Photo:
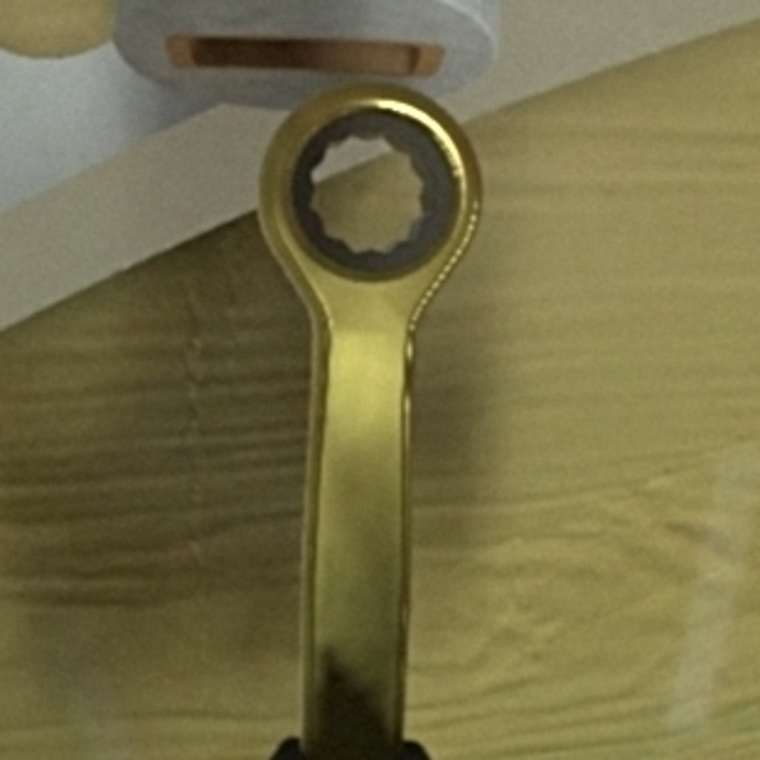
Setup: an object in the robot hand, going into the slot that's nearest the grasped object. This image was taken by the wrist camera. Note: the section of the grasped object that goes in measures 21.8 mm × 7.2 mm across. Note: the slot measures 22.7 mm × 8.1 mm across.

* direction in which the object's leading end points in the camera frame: [0.04, -0.98, -0.20]
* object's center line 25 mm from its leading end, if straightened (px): (365, 336)
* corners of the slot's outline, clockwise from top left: (185, 37), (424, 46), (413, 74), (193, 66)

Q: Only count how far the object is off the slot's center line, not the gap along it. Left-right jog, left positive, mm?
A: 7 mm
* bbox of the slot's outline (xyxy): [185, 37, 424, 74]
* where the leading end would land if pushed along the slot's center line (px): (374, 55)
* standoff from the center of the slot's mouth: 3 mm
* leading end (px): (373, 84)

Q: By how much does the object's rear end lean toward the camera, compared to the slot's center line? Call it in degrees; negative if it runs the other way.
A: -9.2

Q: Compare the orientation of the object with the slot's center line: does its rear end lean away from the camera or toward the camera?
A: away
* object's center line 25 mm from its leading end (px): (364, 336)
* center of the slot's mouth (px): (304, 54)
